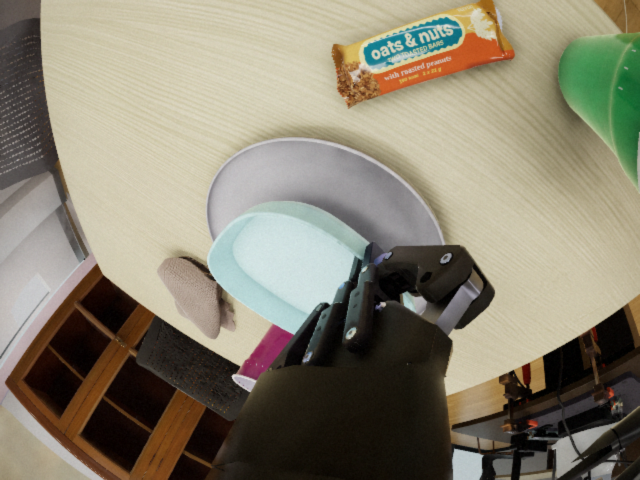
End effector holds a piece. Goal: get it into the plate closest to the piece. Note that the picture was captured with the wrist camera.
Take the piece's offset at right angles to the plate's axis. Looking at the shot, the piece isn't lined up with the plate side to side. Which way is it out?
Right
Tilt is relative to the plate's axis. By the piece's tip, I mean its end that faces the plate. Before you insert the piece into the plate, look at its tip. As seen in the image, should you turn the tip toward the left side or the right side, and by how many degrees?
The right side, 2 degrees
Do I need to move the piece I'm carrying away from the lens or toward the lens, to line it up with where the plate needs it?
I need to move it away from the lens.
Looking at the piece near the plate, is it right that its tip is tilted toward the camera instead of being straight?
Yes
